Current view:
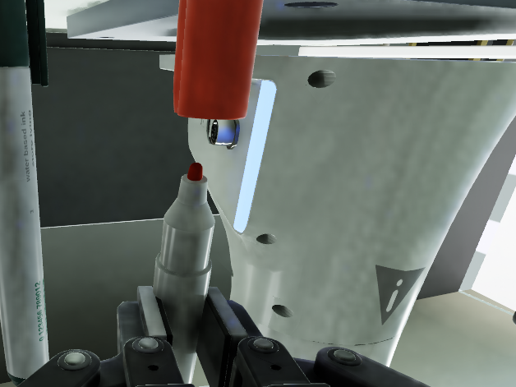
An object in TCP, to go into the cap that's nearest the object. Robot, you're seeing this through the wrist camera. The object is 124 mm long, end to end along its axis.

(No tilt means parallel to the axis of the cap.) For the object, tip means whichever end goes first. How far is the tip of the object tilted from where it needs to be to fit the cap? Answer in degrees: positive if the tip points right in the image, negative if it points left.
+3°
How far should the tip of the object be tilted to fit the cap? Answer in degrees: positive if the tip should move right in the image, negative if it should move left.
-3°
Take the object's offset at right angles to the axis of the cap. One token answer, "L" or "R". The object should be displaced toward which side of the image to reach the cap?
R
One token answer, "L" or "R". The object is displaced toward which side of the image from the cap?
L
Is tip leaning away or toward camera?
toward
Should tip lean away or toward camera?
away
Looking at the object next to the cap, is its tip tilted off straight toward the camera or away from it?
Its tip is tilted off toward the camera.
